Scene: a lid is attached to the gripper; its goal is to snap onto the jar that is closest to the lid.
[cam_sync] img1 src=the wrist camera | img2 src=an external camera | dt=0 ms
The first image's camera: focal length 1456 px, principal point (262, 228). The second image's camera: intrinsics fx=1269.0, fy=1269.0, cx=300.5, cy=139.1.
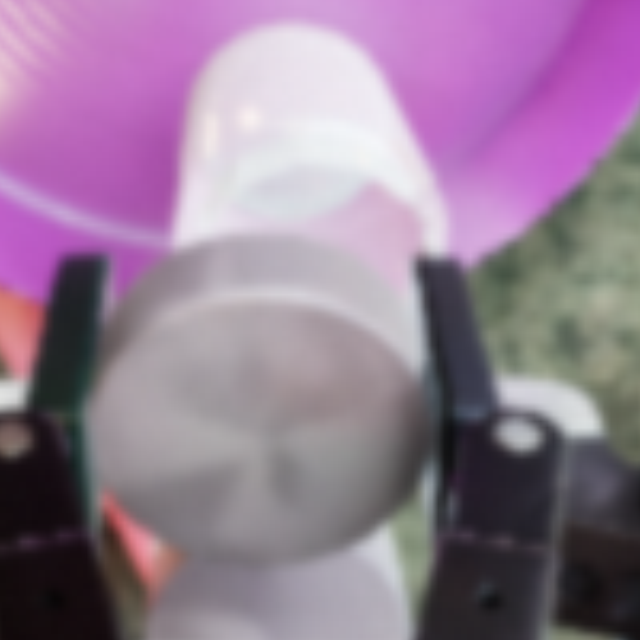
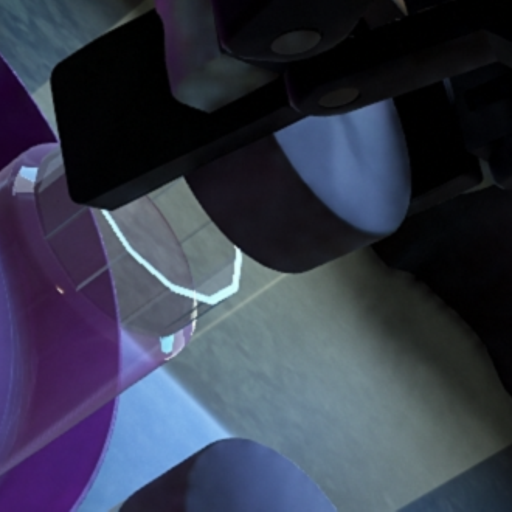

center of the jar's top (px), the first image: (316, 275)
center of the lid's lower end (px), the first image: (260, 370)
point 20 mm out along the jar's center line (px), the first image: (326, 327)
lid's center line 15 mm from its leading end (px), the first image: (261, 440)
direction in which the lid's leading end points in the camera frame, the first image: [-0.01, -0.49, 0.87]
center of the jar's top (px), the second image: (165, 205)
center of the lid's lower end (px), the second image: (250, 139)
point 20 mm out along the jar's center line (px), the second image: (255, 138)
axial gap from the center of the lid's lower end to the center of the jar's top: 23.3 mm
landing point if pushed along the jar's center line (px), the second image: (140, 222)
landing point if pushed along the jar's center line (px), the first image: (256, 305)
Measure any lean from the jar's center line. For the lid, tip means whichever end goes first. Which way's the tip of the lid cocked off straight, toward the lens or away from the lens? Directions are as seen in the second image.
Away
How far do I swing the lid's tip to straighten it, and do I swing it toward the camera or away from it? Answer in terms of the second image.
6°, toward the camera
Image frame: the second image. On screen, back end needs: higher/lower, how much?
Higher, 9°
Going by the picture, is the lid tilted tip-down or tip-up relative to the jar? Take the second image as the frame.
tip-up
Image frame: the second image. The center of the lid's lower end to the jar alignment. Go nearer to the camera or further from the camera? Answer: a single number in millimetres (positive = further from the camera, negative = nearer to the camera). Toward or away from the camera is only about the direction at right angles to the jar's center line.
10.0
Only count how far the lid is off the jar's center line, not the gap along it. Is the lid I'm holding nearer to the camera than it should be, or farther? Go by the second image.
It's nearer than it should be.
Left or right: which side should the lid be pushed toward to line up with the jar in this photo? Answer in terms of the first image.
right
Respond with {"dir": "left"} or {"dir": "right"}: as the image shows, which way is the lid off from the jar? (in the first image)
{"dir": "left"}
